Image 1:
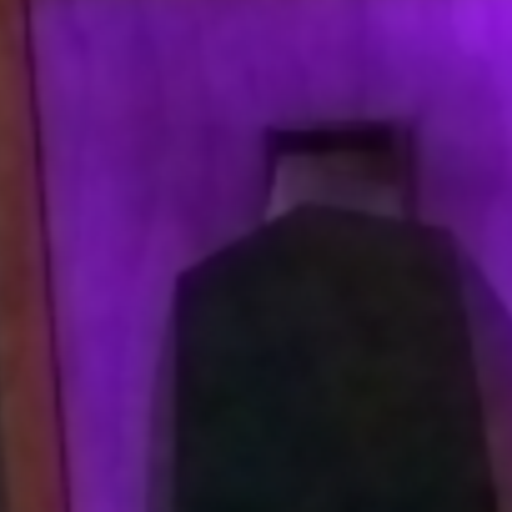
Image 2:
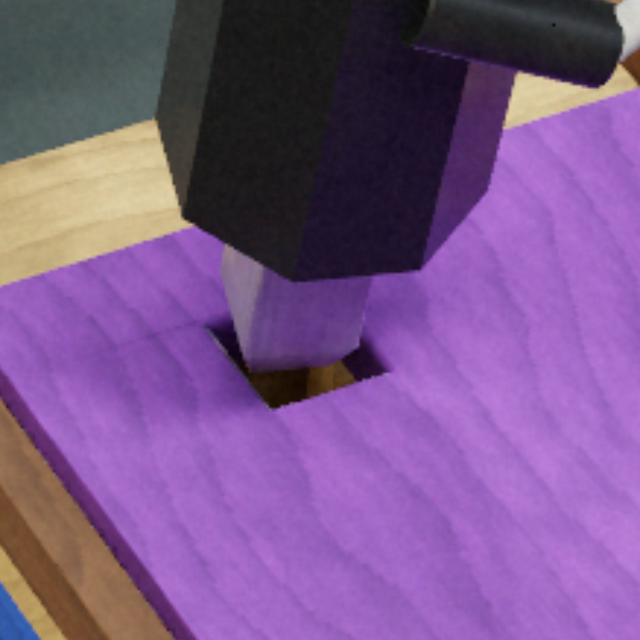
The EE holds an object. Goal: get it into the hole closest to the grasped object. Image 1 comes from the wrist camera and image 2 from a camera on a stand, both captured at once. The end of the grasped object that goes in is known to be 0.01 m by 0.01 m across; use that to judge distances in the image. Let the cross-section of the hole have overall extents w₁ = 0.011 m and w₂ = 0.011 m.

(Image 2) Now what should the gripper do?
Tilt the object's tail end 6° left and 10° away from the camera, pivoting on its leading end. Roll it 14° counterclockwise, as seen from its tail end. Shift the object 1.4 mm right and 1.0 mm away from the camera. Then slide it straight in.

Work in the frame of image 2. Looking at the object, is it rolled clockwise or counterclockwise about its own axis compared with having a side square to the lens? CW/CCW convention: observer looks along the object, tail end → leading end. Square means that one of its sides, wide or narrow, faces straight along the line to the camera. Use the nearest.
Counterclockwise

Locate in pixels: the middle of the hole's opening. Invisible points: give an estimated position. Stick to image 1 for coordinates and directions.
[344, 197]

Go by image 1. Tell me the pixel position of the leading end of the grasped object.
[323, 206]

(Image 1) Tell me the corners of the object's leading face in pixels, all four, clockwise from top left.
[286, 153], [384, 171], [360, 257], [264, 240]

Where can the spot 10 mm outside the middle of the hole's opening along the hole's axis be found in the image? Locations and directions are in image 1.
[349, 236]

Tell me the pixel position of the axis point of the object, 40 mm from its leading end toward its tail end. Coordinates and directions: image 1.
[346, 491]

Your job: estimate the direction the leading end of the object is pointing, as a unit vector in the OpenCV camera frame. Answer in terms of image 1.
[-0.04, -0.60, 0.80]

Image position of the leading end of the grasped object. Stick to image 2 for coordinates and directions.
[282, 338]

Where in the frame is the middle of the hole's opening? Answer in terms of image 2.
[297, 344]

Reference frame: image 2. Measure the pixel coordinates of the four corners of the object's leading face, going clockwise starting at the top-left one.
[225, 305], [317, 296], [338, 371], [246, 379]

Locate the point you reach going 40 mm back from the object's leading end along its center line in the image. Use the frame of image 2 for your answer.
[348, 29]

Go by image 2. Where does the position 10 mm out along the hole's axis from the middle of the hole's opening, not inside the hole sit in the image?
[303, 255]

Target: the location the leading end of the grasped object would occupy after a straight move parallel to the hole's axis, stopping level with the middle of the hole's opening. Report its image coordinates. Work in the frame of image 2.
[281, 351]

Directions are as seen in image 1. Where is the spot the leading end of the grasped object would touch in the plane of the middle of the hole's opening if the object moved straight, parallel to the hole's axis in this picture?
[323, 200]
